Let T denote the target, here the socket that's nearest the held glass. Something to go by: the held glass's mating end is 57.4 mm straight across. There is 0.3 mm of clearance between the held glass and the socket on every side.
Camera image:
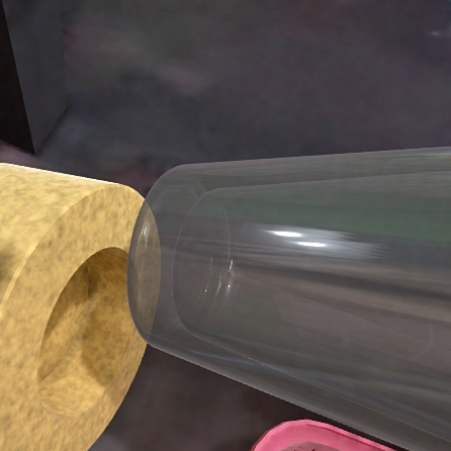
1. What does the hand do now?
Swing the held glass's back end 4 degrees down in the image and 7 degrees away from the camera, pivoting on its leading end. Move the held glass 29.7 mm down in the image and 8.6 mm away from the camera. Then guide it straight in.
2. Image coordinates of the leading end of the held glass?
(174, 257)
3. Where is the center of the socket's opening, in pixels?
(96, 332)
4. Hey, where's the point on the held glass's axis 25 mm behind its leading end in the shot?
(258, 270)
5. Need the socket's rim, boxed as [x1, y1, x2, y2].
[37, 247, 138, 420]
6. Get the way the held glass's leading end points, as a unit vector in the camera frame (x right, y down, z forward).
[-0.83, -0.14, 0.54]
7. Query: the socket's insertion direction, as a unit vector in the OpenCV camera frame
[-0.86, -0.23, 0.45]
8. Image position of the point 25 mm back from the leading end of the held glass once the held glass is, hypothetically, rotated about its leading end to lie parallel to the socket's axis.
(258, 278)
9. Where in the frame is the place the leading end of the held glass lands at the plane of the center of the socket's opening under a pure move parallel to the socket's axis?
(111, 241)
